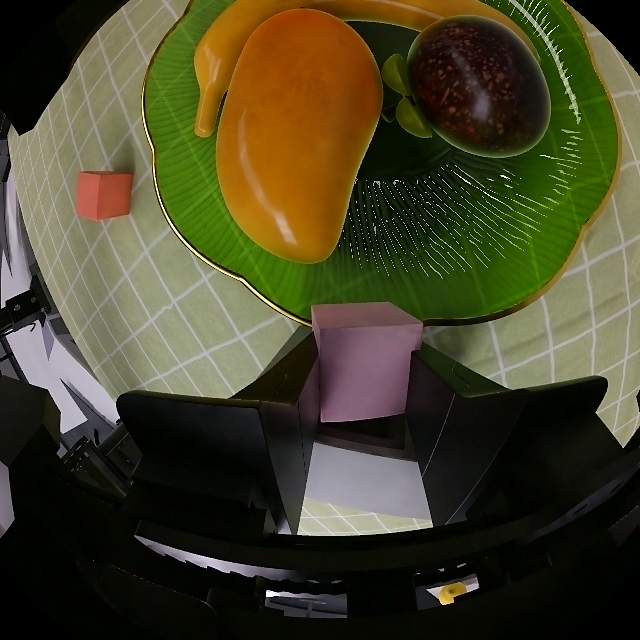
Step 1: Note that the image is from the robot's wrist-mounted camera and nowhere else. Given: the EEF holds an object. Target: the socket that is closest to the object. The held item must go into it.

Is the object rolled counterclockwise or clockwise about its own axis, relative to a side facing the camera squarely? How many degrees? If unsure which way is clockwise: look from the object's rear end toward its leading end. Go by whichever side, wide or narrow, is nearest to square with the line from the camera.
Counterclockwise, 13 deg

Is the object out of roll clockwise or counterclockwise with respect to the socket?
Counterclockwise

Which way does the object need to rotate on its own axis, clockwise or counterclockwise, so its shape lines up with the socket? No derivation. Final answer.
Clockwise

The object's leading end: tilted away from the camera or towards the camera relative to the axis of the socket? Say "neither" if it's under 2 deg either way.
Towards

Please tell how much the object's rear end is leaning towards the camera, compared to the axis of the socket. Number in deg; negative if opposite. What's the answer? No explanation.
-8

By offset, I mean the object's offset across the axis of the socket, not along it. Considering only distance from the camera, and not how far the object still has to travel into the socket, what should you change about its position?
Move it farther from the camera

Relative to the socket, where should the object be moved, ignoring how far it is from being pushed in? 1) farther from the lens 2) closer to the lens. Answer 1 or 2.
1
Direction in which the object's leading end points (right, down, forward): [0.03, 0.96, 0.26]
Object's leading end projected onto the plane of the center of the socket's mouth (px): [356, 406]
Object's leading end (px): [358, 395]
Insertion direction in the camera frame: [-0.06, 0.91, 0.42]
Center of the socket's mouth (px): [356, 401]
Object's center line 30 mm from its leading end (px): [360, 322]

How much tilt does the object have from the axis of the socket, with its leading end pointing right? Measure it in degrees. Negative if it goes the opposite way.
+7

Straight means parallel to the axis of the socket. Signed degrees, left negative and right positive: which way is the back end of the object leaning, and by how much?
-7°
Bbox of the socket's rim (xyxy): [303, 370, 397, 440]
